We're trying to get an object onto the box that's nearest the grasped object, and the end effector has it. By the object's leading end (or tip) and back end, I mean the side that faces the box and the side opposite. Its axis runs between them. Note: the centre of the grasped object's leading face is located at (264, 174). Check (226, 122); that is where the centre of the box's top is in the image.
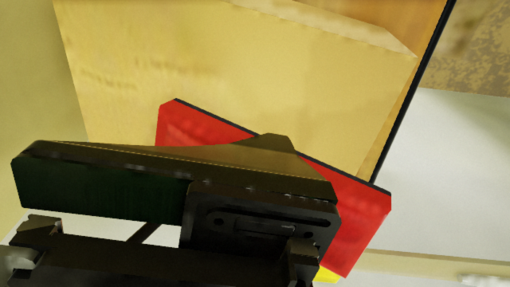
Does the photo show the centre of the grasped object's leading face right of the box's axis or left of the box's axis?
right

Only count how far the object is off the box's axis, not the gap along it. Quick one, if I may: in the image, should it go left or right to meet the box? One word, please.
left

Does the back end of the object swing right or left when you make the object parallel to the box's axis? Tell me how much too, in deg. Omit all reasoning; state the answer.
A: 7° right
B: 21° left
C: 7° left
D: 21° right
D

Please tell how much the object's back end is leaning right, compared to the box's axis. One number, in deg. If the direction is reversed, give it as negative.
-21

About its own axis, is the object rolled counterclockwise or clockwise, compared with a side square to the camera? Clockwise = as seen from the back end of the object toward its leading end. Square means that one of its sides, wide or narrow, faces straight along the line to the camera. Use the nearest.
counterclockwise

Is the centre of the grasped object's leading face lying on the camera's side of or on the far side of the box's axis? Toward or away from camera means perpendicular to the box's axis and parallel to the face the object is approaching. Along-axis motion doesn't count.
far side

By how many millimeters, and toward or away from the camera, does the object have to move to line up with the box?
9.7 mm toward the camera.

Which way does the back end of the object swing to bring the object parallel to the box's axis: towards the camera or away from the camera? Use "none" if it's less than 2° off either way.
away

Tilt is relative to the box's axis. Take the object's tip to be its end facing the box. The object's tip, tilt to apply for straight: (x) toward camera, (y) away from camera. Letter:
x

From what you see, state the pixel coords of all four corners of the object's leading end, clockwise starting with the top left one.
(179, 97), (389, 190), (349, 251), (171, 162)

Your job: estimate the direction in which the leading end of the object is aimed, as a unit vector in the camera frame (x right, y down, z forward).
[0.38, -0.40, 0.83]

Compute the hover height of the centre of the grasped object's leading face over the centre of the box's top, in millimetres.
41.9 mm

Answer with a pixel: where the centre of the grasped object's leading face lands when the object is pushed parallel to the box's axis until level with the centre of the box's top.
(264, 137)
